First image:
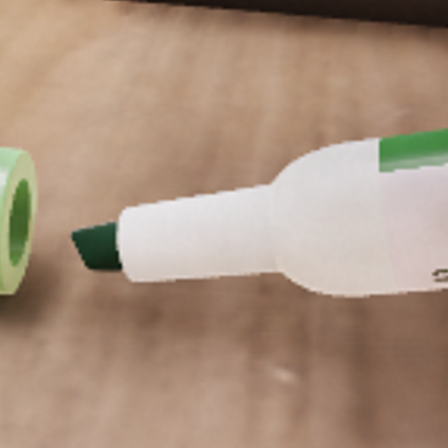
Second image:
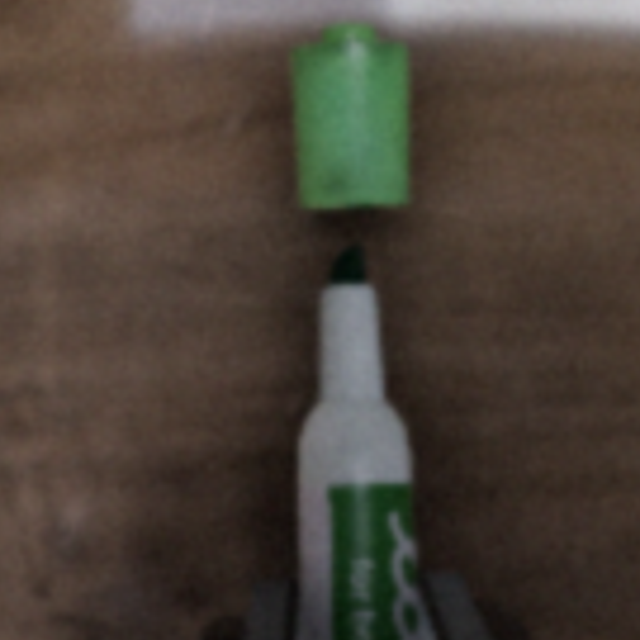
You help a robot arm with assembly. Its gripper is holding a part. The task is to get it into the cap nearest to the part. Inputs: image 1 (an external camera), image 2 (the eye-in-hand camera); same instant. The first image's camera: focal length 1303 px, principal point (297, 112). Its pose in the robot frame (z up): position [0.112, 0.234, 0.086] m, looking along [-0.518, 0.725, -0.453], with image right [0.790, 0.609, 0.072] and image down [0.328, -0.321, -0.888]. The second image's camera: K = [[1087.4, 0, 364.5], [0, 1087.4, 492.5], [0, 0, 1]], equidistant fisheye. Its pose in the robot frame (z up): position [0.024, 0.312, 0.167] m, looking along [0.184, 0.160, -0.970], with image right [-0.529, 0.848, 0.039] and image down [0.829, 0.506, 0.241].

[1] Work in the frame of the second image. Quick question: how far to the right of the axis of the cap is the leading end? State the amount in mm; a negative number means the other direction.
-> -0.6
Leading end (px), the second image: (351, 244)
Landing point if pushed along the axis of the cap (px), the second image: (350, 206)
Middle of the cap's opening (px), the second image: (354, 206)
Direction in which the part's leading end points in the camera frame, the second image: [-0.04, -1.00, 0.00]
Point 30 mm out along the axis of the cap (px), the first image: (294, 247)
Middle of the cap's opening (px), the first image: (19, 222)
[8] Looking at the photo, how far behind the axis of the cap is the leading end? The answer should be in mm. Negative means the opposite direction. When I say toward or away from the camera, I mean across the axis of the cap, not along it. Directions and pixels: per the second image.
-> +1.9
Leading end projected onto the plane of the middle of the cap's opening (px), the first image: (18, 240)
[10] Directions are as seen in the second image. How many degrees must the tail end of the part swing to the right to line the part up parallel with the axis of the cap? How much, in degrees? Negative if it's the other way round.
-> 0
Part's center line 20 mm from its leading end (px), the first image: (249, 223)
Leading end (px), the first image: (69, 244)
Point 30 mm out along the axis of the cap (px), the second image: (362, 411)
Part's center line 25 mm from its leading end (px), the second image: (358, 414)
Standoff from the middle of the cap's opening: 5.6 mm
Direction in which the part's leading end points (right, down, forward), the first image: [-0.98, 0.13, 0.14]
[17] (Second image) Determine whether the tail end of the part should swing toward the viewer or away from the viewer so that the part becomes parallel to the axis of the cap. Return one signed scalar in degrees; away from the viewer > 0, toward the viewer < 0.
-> +14
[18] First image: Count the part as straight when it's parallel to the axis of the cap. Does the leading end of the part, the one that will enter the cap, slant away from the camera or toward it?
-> away
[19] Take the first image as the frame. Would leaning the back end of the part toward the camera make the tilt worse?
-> Yes
